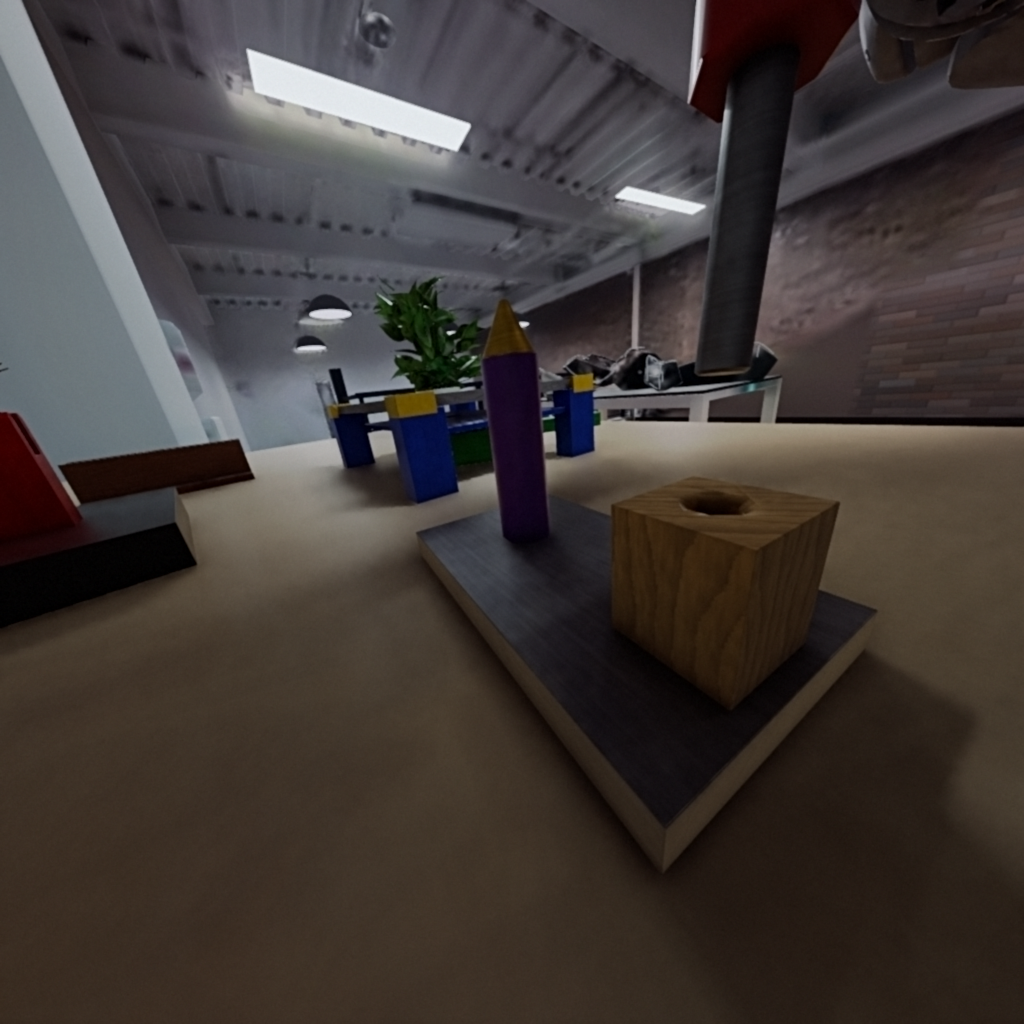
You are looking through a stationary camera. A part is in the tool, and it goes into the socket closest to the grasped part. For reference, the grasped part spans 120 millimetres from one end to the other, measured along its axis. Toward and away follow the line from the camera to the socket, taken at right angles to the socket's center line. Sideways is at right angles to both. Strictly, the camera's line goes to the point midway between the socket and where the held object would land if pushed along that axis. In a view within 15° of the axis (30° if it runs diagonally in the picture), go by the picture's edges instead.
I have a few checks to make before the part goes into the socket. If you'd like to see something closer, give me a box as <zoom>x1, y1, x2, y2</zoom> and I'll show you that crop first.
<zoom>410, 100, 980, 670</zoom>
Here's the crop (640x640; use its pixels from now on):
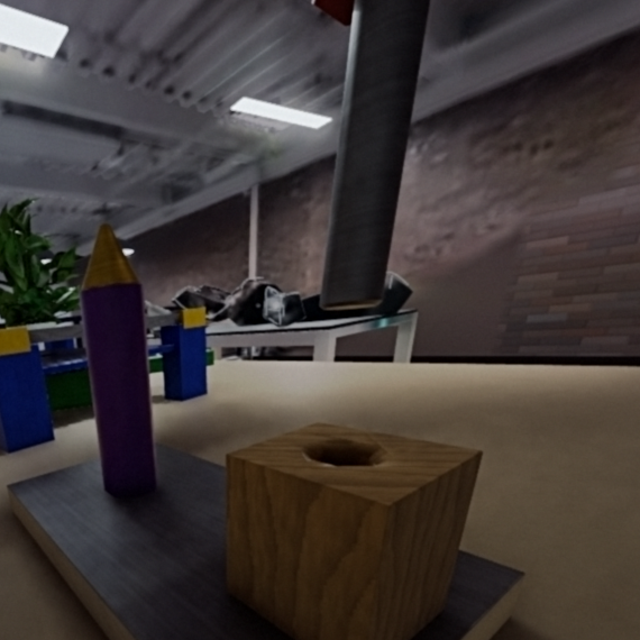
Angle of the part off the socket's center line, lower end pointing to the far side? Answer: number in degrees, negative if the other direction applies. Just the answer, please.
-5
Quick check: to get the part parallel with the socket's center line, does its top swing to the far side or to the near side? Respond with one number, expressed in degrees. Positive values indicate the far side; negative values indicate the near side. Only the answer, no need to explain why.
-5
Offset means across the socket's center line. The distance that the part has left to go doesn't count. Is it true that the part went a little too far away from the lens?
No
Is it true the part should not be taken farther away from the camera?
No
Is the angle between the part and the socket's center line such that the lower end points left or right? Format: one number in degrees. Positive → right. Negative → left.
-2
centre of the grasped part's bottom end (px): x=349, y=307
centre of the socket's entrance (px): x=343, y=452
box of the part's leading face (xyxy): [319, 304, 381, 310]
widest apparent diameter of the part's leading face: 63 px
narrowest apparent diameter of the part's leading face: 4 px
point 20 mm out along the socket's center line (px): x=356, y=340
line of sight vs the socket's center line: 71°
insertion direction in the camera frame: [0.11, 0.93, 0.35]
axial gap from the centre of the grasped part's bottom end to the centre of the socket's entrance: 0.025 m
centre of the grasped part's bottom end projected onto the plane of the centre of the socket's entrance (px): x=333, y=455
